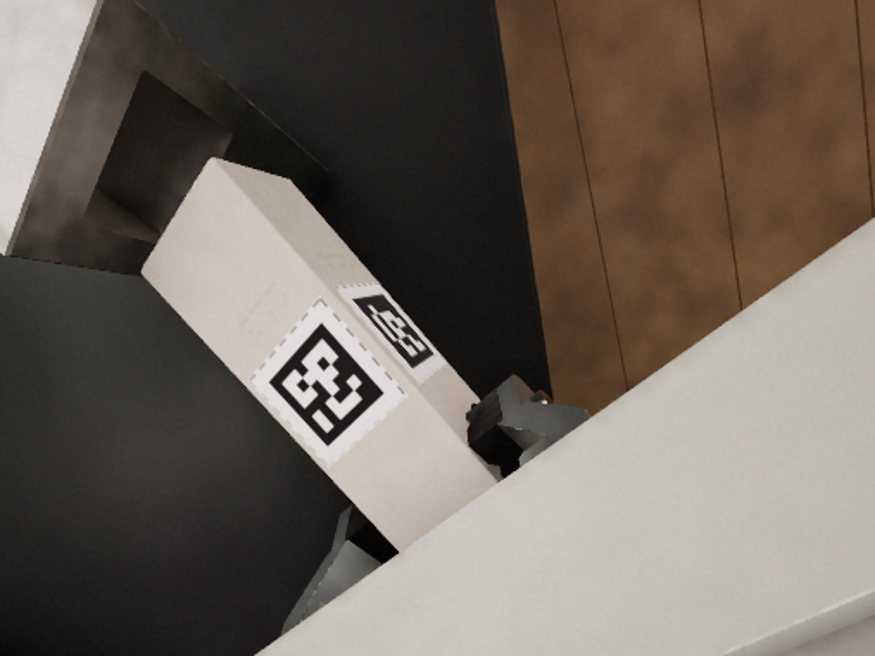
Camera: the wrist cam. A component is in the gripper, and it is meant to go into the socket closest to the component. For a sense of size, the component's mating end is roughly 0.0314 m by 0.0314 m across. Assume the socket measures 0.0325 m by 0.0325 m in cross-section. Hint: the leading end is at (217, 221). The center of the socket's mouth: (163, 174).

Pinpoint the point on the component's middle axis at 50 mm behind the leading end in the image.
(360, 381)
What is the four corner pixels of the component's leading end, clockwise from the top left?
(209, 153), (289, 177), (223, 269), (137, 271)
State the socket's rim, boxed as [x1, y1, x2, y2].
[79, 68, 233, 249]
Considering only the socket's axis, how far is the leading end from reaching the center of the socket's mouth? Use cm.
1.4 cm
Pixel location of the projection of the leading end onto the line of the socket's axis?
(212, 212)
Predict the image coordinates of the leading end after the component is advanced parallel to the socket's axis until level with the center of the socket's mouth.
(170, 185)
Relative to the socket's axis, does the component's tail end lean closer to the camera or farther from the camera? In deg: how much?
farther, 4°
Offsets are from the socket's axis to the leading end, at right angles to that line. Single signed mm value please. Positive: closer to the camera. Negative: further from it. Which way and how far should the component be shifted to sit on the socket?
4
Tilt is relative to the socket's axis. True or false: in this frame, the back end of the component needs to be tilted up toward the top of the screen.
True
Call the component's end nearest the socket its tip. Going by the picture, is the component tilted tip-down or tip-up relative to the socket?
tip-up
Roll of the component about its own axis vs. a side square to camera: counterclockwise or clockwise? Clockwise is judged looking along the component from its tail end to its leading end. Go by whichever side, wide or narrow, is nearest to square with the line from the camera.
counterclockwise
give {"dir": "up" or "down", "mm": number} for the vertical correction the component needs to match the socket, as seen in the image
{"dir": "up", "mm": 1}
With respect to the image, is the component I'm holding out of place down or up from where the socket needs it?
down
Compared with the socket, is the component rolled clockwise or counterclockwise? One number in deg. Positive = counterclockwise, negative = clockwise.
+9
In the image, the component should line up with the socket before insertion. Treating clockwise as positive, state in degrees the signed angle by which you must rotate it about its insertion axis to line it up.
+9°
